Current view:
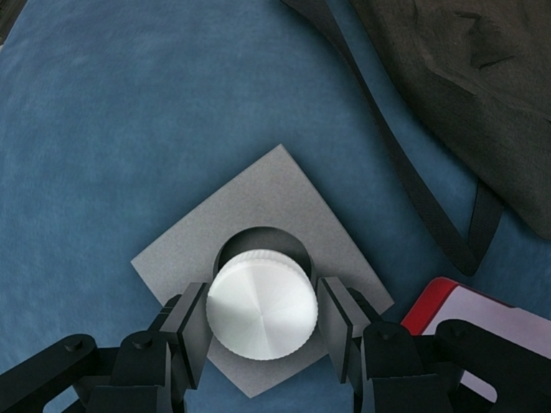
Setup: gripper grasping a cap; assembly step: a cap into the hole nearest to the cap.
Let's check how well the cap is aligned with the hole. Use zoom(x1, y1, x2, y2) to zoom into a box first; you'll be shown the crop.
zoom(150, 140, 390, 380)
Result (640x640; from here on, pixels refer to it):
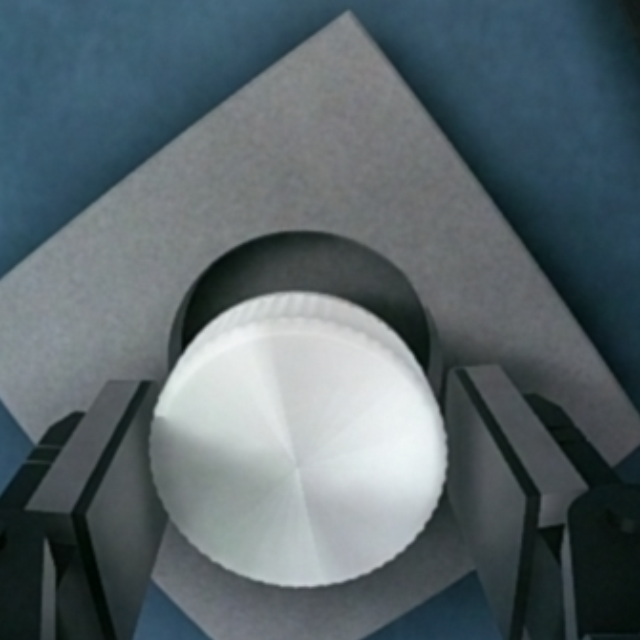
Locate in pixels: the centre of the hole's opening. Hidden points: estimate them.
[304, 369]
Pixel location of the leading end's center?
[300, 418]
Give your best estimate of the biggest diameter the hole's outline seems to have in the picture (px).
276 px
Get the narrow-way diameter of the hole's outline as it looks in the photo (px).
262 px
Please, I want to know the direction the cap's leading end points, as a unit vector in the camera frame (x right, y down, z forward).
[-0.04, -0.01, 1.00]
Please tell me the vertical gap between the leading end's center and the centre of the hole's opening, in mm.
2.9 mm
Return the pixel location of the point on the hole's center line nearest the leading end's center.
[304, 374]
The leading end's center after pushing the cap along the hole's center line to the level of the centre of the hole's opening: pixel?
[300, 412]
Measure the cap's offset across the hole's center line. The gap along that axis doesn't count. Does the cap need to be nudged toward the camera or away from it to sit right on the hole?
Toward it
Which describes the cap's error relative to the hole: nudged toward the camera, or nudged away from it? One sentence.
It's nudged away from the camera.
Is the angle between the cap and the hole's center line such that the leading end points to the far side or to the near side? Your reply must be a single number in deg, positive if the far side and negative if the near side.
0
